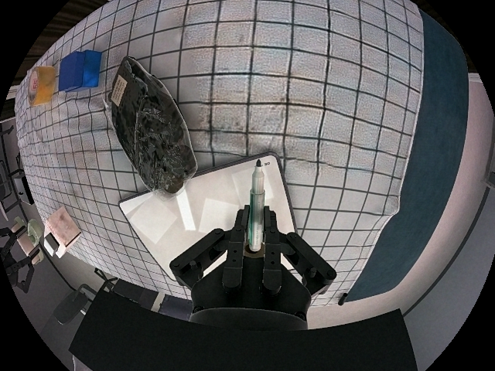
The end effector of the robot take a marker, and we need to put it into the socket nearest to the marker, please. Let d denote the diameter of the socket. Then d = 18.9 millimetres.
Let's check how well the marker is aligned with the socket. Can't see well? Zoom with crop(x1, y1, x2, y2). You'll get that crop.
crop(200, 170, 300, 270)
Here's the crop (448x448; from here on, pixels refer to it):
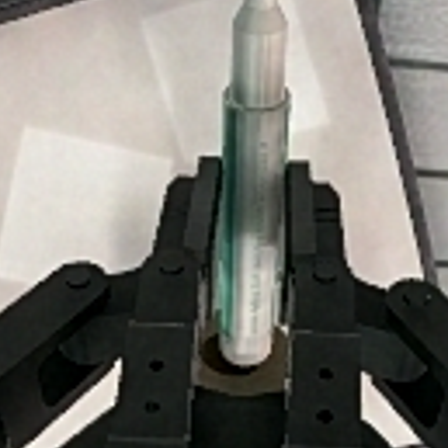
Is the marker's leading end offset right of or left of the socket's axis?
Right
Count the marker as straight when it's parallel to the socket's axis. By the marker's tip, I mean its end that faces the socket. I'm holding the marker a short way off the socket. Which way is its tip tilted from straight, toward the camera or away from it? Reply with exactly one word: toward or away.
away
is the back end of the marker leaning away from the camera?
no
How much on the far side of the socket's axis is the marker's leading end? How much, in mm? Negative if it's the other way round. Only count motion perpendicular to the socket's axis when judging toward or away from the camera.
2.0
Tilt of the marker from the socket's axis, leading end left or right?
Right
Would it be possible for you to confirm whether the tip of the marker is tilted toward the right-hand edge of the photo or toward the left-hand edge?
It is tilted toward the right-hand edge.
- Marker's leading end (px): (245, 348)
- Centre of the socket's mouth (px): (232, 353)
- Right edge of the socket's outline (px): (264, 358)
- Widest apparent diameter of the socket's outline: 64 px
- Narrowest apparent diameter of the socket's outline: 44 px
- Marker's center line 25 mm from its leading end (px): (248, 290)
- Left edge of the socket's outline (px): (200, 348)
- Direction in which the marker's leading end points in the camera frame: [0.00, 0.86, 0.51]
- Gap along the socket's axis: 1.2 mm
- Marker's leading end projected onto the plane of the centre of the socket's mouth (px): (244, 350)
